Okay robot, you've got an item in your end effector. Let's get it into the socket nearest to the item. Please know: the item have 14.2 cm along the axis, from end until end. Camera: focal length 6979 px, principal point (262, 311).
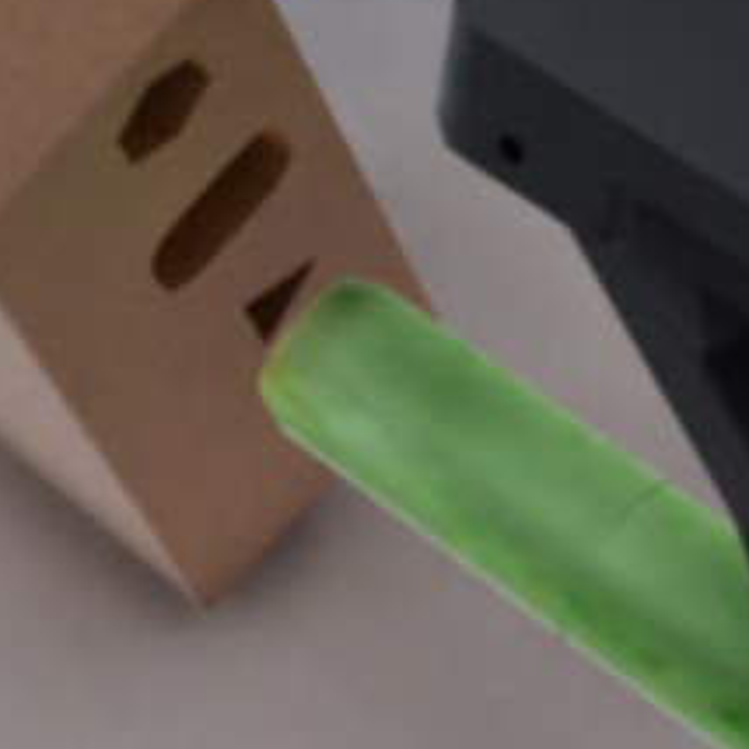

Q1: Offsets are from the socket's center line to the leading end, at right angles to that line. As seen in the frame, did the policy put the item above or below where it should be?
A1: Below
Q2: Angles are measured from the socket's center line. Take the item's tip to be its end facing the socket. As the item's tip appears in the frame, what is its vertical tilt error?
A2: Tip tilted down
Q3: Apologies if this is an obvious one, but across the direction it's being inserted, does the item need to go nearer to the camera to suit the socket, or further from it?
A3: further
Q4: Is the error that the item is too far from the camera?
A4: No
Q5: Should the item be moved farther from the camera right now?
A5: Yes
